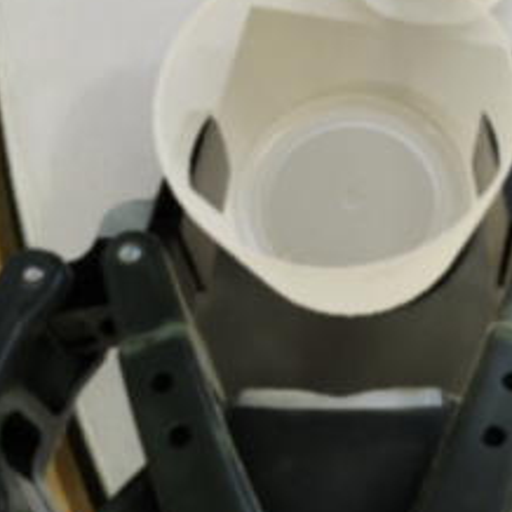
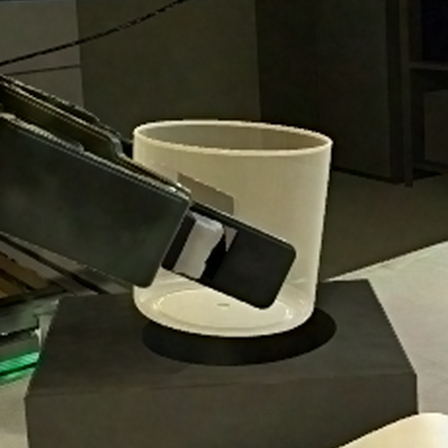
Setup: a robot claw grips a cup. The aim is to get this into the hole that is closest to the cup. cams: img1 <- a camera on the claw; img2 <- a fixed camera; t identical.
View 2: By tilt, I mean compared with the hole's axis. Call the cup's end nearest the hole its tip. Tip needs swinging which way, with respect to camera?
Away from the camera.
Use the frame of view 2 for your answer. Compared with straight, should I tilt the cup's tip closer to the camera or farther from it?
Farther from the camera.
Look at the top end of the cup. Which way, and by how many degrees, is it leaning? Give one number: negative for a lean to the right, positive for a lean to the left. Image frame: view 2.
-6°
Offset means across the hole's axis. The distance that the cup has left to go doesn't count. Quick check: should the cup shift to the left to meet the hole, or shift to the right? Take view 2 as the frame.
It should shift to the right.
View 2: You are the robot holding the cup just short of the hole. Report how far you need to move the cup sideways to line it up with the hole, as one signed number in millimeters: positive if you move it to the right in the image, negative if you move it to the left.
+4.7 mm
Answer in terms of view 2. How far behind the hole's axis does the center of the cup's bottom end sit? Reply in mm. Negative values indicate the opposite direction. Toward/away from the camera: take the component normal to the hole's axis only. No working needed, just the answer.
+2.2
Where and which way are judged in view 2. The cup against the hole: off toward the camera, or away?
away
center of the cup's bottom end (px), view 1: (351, 202)
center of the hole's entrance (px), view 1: (364, 191)
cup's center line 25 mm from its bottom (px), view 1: (346, 165)
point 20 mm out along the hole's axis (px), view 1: (362, 171)
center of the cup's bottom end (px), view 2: (222, 310)
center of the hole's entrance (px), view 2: (238, 328)
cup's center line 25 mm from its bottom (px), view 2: (226, 237)
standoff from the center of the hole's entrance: 5.7 mm
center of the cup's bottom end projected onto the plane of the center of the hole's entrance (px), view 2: (223, 327)
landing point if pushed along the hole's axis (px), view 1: (352, 206)
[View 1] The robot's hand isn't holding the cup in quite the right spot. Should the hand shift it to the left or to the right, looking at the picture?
It should shift it to the right.
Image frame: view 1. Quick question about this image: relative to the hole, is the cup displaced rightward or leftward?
It's displaced leftward.
